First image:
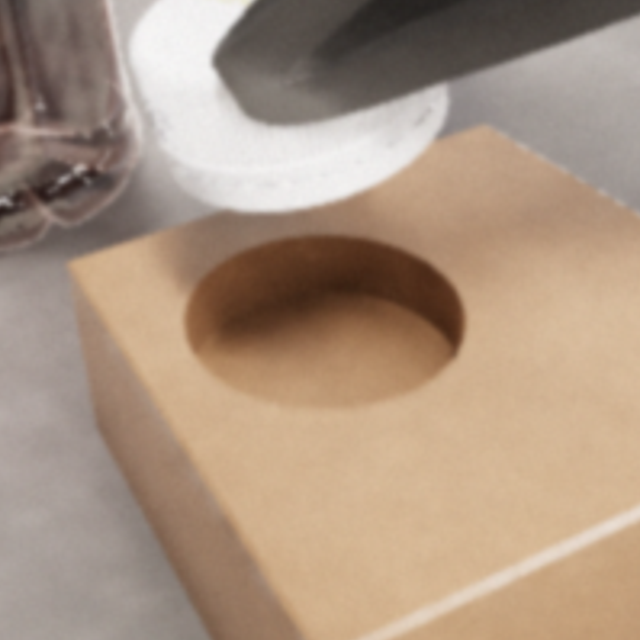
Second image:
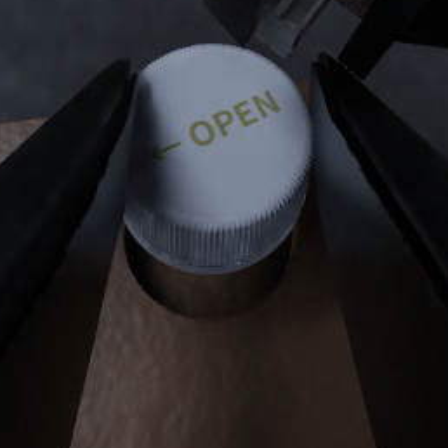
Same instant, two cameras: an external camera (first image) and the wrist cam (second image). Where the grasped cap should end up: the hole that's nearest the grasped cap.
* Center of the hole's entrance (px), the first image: (321, 312)
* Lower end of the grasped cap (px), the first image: (303, 124)
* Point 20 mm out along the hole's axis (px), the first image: (313, 165)
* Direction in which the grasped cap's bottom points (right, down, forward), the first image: [0.32, 0.82, 0.48]
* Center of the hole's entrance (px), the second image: (210, 217)
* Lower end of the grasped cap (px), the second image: (211, 174)
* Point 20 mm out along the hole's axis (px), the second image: (213, 190)
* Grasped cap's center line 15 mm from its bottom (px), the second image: (213, 125)
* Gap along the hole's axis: 26 mm
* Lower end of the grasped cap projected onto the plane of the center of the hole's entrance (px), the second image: (207, 212)
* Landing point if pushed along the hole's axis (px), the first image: (314, 316)
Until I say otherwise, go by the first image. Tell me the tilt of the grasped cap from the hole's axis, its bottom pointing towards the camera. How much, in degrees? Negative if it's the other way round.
-4
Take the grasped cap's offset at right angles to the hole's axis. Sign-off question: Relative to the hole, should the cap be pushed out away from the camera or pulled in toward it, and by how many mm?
Out away from the camera, 1 mm
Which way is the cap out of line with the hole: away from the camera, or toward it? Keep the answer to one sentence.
It is out of line toward the camera.
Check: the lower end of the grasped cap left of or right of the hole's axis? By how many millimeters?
Left, 1 mm
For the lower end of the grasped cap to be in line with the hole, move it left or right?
Right
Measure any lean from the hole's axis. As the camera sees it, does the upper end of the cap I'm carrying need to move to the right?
Yes
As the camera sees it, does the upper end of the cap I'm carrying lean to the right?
No
